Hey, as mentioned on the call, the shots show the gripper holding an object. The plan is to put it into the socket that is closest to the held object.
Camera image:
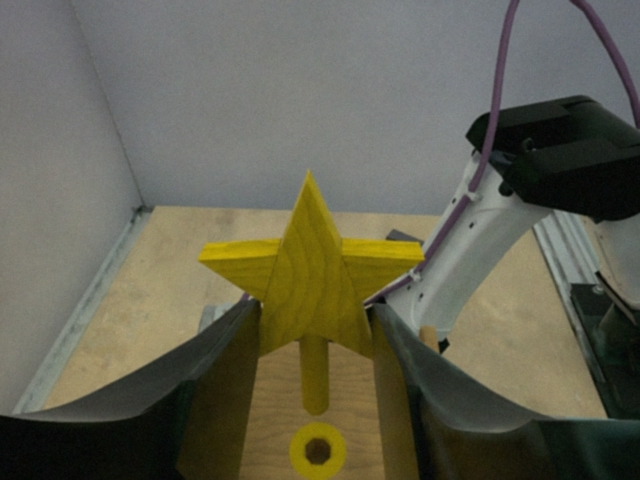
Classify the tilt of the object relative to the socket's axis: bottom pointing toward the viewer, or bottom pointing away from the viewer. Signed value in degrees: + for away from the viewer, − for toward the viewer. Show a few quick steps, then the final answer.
Bottom at [316, 407]
50 mm back along its center line: [312, 298]
If it were straight, that would be at [312, 328]
The difference has a component of 33.0 px away from the viewer
At about 2.54 px/mm, that's 33.0 / 2.54 = 13.0 mm
Its back end leans asin(13.0 / 50) = 15° that way, so its bottom points toward the viewer
Final answer: -15
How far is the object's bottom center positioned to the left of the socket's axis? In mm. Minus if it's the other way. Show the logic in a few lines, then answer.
Bottom at [316, 407], socket at [317, 450]
Gap along the axis ≈ 31.9 mm
Pushed straight in, it lands at [318, 443]
Its miss has a component of 0.6 px to the right
Scale that way ≈ 2.36 px/mm
Offset = 0.6 / 2.36 = 0.3 mm
Final answer: -0.3
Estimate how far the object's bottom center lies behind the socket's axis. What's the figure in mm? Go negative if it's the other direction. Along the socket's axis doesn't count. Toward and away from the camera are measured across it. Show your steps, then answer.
Bottom at [316, 407], socket at [317, 450]
Gap along the axis ≈ 31.9 mm
Pushed straight in, it lands at [318, 443]
Its miss has a component of 6.5 px away from the viewer
Scale that way ≈ 2.4 px/mm
Offset = 6.5 / 2.4 = 2.7 mm
Final answer: 2.7
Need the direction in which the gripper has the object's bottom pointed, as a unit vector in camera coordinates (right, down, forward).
[0.02, 0.89, 0.47]
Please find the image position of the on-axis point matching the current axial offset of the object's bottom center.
[315, 414]
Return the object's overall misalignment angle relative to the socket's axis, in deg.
15
